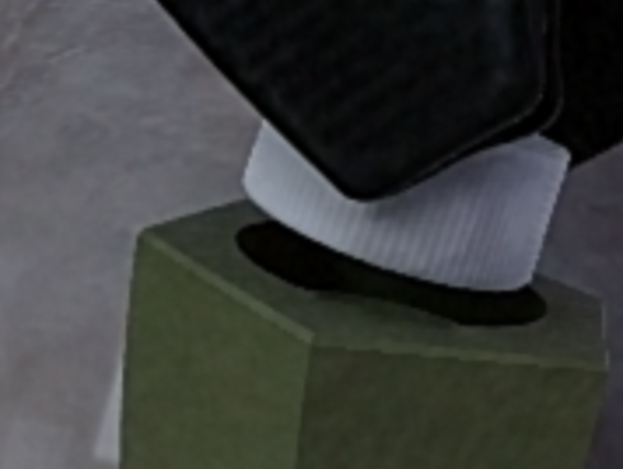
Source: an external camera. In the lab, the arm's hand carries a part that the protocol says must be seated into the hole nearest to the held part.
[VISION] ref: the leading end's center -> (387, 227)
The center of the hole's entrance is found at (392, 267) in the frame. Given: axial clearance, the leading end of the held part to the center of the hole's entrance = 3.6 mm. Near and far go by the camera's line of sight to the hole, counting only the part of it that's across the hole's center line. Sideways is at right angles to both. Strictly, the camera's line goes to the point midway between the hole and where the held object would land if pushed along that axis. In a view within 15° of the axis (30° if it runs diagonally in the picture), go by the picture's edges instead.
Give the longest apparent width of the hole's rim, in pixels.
319 px
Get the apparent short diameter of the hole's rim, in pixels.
78 px
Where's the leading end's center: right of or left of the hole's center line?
left
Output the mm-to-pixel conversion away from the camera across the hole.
2.7
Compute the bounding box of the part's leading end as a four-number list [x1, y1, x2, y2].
[242, 171, 529, 292]
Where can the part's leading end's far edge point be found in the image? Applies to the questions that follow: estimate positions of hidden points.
(394, 200)
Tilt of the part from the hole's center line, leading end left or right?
left
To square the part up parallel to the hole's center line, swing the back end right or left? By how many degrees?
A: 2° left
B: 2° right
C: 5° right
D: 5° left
D
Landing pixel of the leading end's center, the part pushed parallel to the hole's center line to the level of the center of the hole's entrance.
(377, 269)
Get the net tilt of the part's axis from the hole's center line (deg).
6°
